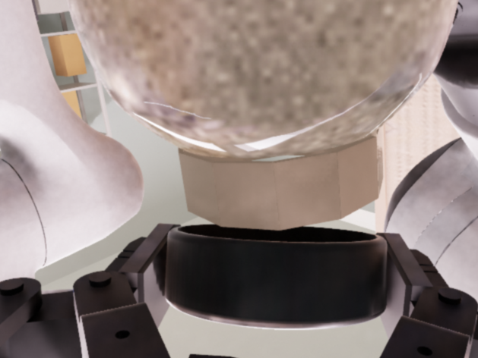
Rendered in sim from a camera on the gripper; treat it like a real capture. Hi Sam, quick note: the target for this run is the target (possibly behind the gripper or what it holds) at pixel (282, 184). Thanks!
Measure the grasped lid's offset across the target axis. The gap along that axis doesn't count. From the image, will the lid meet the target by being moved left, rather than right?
No

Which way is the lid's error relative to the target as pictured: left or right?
Left

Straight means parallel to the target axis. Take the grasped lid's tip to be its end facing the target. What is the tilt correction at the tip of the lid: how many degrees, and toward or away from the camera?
22.4° toward the camera

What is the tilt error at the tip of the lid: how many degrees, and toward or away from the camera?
22.4° away from the camera

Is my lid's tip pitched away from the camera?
Yes.

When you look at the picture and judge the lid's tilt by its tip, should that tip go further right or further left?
The tip should go further left.

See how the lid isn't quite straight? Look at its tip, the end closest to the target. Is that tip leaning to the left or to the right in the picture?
Right

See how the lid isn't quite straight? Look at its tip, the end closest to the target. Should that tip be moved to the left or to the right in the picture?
Left
